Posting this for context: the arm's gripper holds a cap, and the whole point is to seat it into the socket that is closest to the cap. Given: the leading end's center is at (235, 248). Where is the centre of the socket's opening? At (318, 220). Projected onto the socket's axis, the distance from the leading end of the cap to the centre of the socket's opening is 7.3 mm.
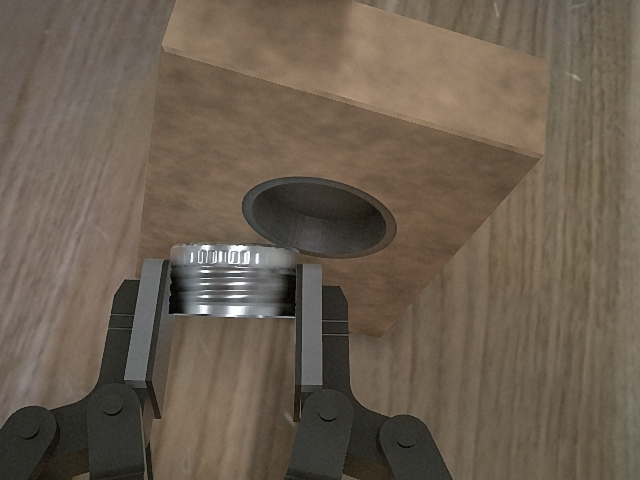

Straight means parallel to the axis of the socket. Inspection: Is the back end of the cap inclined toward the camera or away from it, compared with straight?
The back end is inclined 22° away from the camera.
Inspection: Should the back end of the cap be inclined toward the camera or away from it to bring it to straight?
The back end should be inclined 22° toward the camera.
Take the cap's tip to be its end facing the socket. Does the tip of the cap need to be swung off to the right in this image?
Yes.
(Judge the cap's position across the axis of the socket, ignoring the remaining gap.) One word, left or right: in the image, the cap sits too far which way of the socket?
left
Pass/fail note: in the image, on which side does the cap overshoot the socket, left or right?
Left
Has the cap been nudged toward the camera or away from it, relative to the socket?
Away from it
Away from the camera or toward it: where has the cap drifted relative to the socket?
Away from it
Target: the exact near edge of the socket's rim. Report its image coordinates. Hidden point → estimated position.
(329, 185)
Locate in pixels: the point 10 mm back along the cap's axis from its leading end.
(234, 284)
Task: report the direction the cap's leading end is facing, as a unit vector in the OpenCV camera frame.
[0.02, -0.99, 0.11]
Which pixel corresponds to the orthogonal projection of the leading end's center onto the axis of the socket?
(314, 244)
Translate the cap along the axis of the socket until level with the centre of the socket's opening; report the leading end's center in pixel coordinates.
(241, 225)
